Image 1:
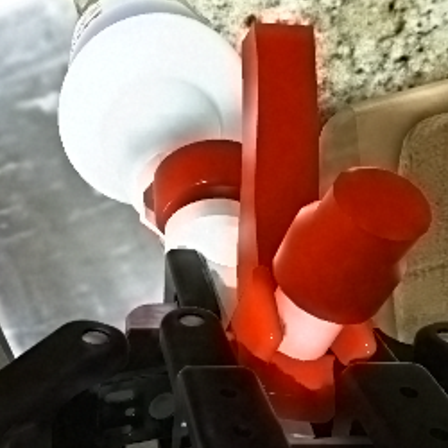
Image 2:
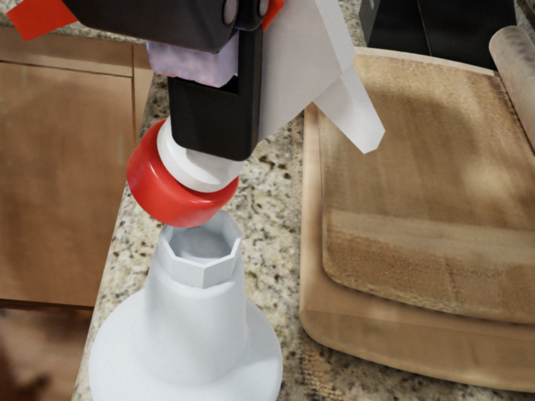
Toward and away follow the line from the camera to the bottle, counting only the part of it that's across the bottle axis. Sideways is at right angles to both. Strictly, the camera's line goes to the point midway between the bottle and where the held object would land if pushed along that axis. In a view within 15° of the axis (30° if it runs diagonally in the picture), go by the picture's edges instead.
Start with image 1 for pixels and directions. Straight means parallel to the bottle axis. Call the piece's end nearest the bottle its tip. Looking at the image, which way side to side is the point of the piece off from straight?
Right

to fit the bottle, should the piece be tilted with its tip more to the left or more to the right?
left

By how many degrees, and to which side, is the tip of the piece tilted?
10° to the right

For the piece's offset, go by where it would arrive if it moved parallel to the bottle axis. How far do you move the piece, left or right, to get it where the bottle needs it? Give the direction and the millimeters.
11 mm left

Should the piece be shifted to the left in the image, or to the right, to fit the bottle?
It should be shifted to the left.

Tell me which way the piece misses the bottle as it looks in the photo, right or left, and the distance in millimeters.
Right, 11 millimeters

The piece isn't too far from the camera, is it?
No, it isn't.

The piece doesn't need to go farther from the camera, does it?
Yes, it does.

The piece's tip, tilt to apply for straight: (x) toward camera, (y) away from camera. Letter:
y
